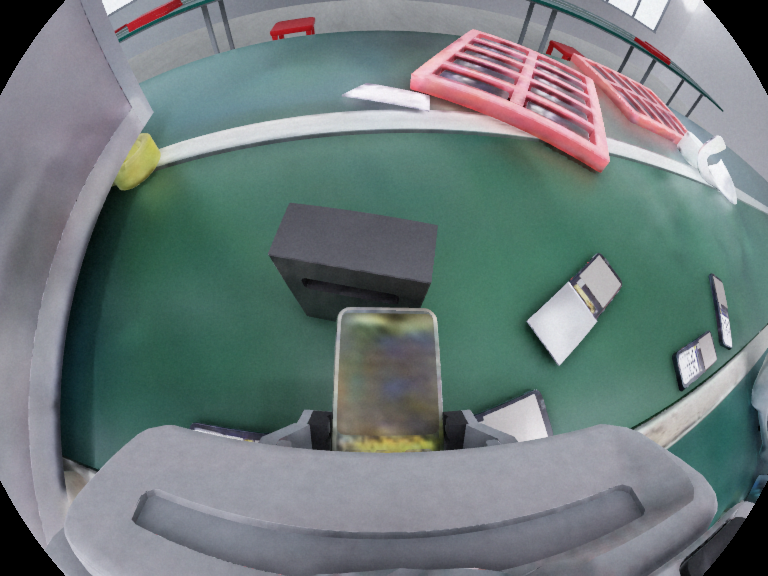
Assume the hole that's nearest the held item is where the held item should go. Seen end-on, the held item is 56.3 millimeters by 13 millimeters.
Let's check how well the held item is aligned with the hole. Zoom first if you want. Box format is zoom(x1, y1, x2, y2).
zoom(260, 230, 530, 500)
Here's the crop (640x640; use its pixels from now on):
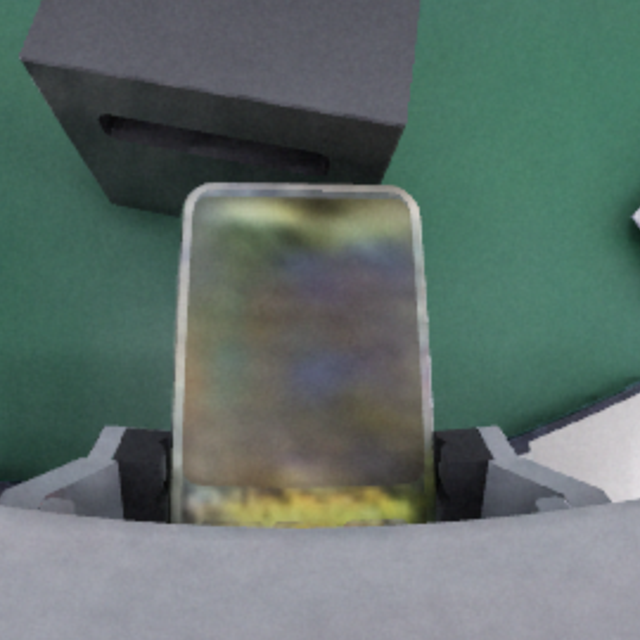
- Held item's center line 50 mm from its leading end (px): x=302, y=397
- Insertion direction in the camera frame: [0.18, -0.90, 0.40]
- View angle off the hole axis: 69 deg
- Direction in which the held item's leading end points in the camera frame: [0.00, -0.88, 0.47]
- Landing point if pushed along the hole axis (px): x=306, y=161

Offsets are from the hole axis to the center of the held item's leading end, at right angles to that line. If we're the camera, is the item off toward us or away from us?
toward us

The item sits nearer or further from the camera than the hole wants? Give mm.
Nearer, 3.1 mm.

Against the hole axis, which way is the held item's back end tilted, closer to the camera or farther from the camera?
Closer

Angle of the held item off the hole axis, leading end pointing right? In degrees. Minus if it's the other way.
-10
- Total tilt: 11 deg
